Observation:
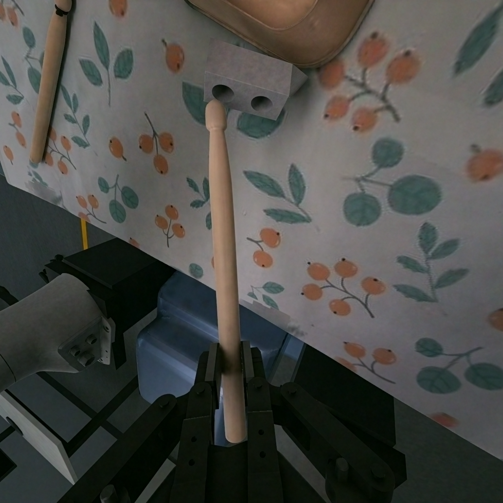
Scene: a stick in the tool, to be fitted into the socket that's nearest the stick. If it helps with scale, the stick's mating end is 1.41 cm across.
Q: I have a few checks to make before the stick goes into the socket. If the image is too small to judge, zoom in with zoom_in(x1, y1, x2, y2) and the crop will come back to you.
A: zoom_in(140, 60, 280, 200)
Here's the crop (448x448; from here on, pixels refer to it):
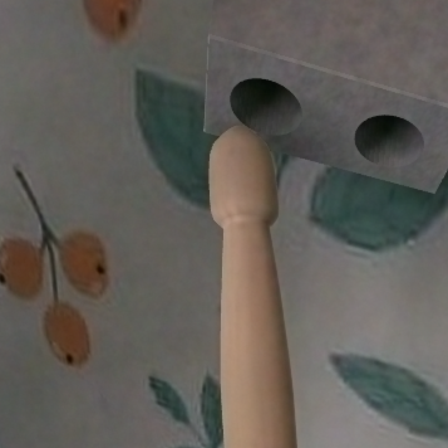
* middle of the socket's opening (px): (266, 108)
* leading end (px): (239, 128)
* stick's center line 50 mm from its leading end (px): (254, 380)
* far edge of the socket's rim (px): (261, 133)
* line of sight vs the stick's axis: 64.3°
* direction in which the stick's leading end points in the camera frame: [-0.05, -0.99, -0.11]
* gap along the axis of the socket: 6 mm
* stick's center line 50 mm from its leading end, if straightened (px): (204, 360)
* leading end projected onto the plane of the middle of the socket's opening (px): (242, 103)
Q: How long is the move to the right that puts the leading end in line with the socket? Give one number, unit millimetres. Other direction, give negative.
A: 5
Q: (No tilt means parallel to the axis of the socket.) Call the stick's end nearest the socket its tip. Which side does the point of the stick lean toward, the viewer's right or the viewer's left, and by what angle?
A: The viewer's left, 12.2°
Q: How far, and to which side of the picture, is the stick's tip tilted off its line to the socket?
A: 12.2° to the left
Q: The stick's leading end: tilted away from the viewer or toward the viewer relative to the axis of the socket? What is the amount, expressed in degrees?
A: toward, 11.2°
